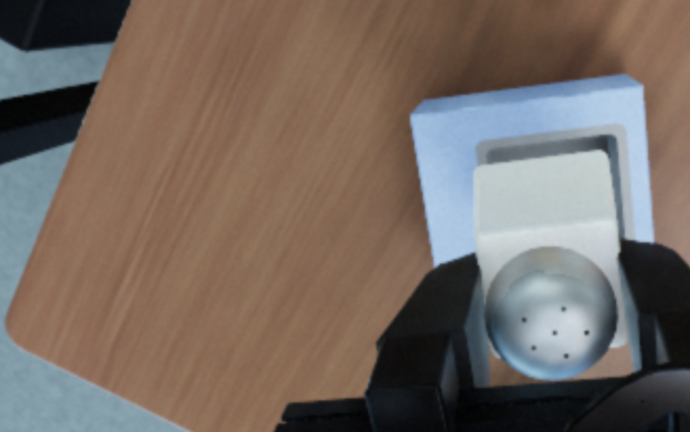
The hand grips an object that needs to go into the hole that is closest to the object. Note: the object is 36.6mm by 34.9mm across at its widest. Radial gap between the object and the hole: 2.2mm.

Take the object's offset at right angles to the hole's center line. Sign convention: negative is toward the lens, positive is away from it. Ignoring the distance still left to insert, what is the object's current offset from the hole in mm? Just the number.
-4.4
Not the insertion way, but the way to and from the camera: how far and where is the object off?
4.4 mm too close to the camera
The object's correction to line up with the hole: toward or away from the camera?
Away
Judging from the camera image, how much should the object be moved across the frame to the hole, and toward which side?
3.9 mm toward the right
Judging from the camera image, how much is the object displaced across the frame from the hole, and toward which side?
3.9 mm toward the left
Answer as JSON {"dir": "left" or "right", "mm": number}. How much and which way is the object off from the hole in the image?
{"dir": "left", "mm": 3.9}
